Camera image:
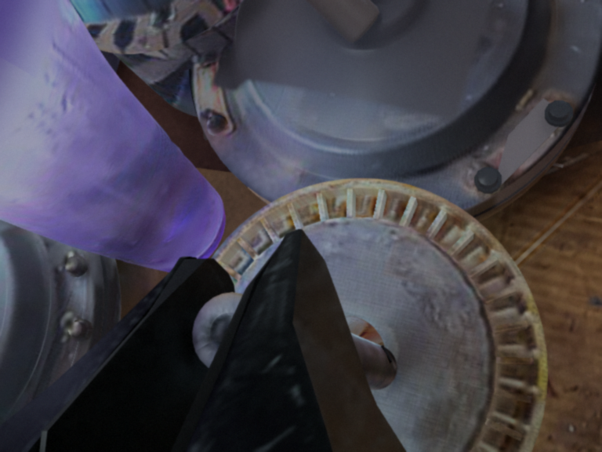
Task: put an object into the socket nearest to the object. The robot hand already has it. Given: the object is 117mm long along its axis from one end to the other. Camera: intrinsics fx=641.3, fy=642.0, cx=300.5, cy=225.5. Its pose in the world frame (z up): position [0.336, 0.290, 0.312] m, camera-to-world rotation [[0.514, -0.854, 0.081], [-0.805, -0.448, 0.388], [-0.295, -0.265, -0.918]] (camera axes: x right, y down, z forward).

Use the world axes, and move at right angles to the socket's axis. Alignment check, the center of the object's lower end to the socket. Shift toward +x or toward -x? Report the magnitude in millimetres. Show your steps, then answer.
Move to the right ≈ -11.7 mm, along [0.54, -0.84, 0.00]
Move toward the bottom of the picture ≈ -4.3 mm, along [-0.84, -0.54, 0.00]
x: -11.7 × 0.54 + -4.3 × -0.84 = -2.7 mm
=> -x, 2.7 mm

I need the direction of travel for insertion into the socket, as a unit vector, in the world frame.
[0.00, 0.00, -1.00]

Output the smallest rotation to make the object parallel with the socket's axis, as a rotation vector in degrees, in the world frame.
[-1, 1, 0]

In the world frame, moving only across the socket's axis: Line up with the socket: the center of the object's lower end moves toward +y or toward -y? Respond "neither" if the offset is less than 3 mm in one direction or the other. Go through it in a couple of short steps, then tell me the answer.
Move to the right ≈ -11.7 mm, along [0.54, -0.84, 0.00]
Move toward the bottom of the picture ≈ -4.3 mm, along [-0.84, -0.54, 0.00]
y: -11.7 × -0.84 + -4.3 × -0.54 = 12.1 mm
=> +y

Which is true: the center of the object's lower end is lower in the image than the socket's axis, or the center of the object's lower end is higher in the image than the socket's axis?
lower

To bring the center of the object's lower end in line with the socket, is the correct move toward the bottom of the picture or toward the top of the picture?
up

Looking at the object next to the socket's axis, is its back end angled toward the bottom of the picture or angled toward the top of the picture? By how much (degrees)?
down, 1°

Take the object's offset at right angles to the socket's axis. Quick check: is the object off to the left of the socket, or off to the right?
It's off to the right.

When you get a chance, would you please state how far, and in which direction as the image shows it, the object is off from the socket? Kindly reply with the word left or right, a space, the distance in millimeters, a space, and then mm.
right 11.7 mm

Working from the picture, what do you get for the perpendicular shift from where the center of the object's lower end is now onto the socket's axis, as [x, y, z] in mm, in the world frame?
[-2.7, 12.2, 0.0]

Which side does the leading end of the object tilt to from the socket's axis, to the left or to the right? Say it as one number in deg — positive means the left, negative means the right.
0

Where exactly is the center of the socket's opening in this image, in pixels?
(345, 356)

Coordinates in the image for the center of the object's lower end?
(375, 367)

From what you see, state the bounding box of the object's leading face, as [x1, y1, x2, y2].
[353, 344, 397, 390]

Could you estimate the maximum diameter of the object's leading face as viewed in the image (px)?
45 px

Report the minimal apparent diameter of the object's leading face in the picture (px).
43 px

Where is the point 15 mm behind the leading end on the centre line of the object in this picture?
(365, 364)

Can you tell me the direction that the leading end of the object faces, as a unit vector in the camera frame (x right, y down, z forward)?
[0.29, 0.25, 0.92]

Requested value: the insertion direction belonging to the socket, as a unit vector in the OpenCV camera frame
[0.29, 0.27, 0.92]

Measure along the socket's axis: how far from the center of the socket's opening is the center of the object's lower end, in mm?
Hard to tell when looking along the axis: about 5 to 28 mm. A look from the side would help.

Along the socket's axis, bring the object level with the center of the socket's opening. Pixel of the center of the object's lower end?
(380, 368)

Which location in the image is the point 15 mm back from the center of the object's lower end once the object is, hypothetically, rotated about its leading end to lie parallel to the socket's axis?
(365, 364)
